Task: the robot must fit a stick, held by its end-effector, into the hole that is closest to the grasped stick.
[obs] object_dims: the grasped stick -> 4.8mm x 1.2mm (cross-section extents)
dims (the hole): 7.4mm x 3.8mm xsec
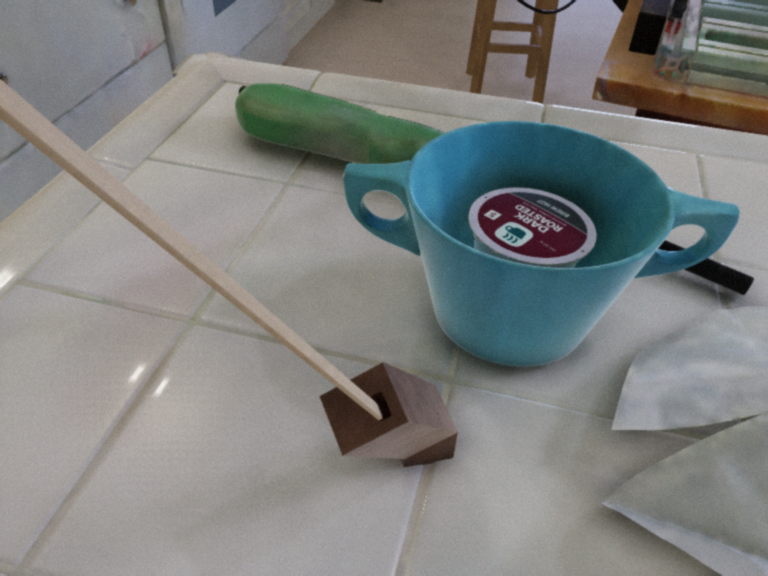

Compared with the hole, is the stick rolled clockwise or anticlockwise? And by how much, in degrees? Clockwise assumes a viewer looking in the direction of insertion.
Anticlockwise, 2°
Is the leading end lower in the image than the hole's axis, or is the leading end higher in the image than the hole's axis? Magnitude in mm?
Lower, 1.5 mm
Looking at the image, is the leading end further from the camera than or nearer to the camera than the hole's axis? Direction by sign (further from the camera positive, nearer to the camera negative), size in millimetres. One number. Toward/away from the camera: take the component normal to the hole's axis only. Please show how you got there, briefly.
Leading end at (377, 411), hole at (380, 406)
Gap along the axis ≈ 12.2 mm
Pushed straight in, it lands at (393, 415)
Its miss has a component of 15.1 px nearer to the camera
Scale that way ≈ 3.53 px/mm
Offset = 15.1 / 3.53 = 4.3 mm
Answer: -4.3
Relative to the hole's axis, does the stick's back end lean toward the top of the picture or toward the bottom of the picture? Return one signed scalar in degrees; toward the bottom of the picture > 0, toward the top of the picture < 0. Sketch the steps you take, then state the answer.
Leading end at (377, 411)
50 mm back along its center line: (289, 338)
If it were straight, that would be at (278, 388)
The difference has a component of 51.3 px toward the top of the picture
At about 5.65 px/mm, that's 51.3 / 5.65 = 9.1 mm
Its back end leans asin(9.1 / 50) = 10° that way, so its leading end points toward the bottom of the picture
Answer: -10
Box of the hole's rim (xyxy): [369, 390, 392, 422]
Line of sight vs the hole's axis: 21°
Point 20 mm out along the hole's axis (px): (351, 398)
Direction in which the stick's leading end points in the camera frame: [0.31, 0.43, 0.85]
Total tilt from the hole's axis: 11°
